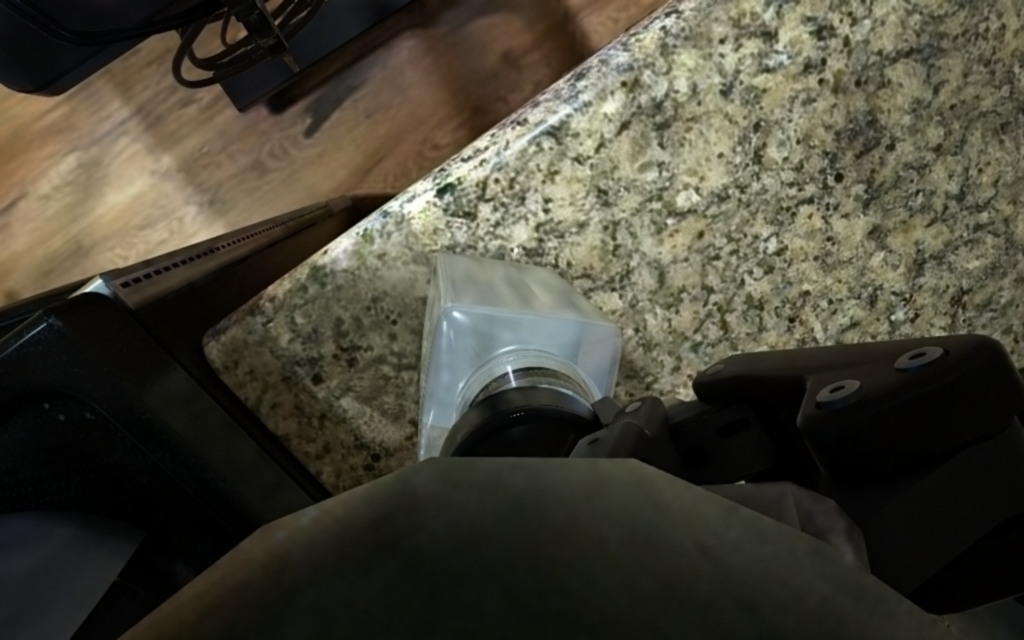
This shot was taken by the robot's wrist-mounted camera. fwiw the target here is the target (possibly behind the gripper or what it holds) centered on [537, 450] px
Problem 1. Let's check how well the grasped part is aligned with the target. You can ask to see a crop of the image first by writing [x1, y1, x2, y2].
[330, 270, 700, 640]
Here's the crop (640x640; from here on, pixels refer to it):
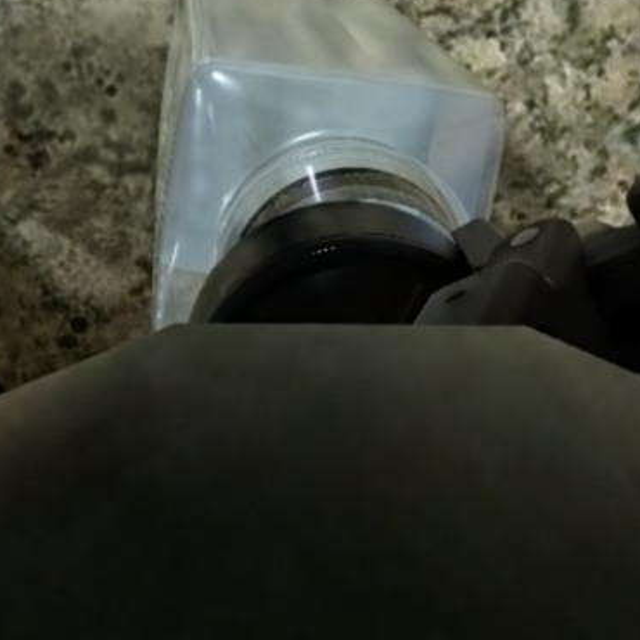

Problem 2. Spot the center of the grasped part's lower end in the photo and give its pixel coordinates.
[340, 346]

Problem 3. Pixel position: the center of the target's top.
[359, 312]

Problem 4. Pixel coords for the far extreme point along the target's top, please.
[395, 417]

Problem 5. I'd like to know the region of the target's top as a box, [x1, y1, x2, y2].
[229, 192, 484, 424]

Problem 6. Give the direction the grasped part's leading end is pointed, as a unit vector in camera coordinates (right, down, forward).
[-0.11, -0.21, 0.97]

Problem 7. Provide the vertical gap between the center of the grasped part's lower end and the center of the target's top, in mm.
10.7

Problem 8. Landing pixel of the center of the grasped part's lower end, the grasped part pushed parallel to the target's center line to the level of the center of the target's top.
[330, 316]

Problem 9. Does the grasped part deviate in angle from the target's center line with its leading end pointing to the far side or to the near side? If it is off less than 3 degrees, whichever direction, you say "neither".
Far side

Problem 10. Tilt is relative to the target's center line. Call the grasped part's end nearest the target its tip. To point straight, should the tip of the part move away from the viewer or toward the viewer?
toward

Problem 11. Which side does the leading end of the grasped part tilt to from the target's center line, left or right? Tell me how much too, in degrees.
1 degree right
